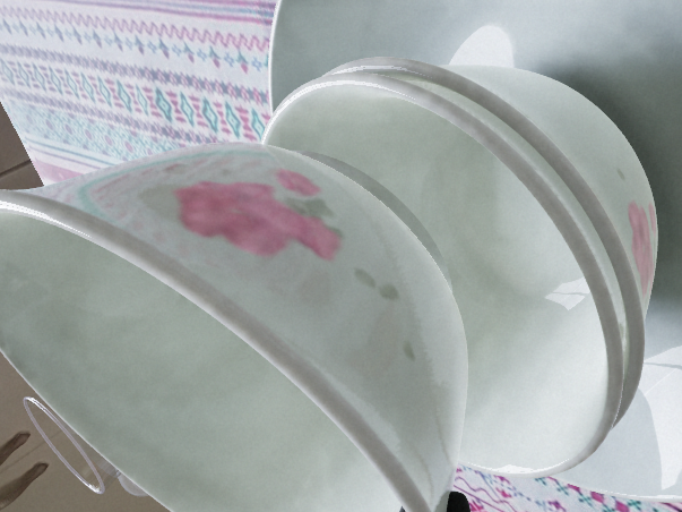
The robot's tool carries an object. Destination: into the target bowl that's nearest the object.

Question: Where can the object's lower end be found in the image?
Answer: (345, 254)
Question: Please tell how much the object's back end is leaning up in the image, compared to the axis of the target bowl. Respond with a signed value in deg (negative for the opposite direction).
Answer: -11
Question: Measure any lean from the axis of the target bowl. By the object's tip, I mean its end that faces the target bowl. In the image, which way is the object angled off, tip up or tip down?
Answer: Tip up
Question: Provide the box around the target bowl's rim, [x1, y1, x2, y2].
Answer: [260, 89, 603, 466]
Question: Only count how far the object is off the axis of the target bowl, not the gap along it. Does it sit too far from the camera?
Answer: No.
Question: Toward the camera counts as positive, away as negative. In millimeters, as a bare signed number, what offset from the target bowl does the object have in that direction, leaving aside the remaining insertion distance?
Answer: 6.8
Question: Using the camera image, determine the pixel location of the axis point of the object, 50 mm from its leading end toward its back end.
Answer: (198, 425)
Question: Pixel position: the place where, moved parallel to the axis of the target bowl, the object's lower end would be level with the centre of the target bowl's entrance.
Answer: (379, 230)
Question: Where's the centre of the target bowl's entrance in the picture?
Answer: (411, 298)
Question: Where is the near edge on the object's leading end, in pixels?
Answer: (402, 201)
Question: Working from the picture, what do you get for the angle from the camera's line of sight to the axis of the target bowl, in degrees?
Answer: 56 degrees
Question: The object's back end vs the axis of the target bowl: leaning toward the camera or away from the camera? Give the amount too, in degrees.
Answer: toward, 1 degree
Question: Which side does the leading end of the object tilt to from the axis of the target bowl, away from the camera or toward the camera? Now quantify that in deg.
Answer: away, 1 degree
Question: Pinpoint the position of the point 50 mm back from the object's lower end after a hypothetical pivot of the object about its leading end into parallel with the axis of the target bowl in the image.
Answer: (161, 389)
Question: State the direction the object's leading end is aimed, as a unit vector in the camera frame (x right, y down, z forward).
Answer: [0.50, -0.68, 0.53]
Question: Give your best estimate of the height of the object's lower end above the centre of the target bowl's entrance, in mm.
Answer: 11.3 mm
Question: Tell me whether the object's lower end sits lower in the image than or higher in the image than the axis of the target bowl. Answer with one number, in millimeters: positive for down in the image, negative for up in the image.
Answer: -17.1
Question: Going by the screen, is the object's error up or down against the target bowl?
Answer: The error is up on the screen.
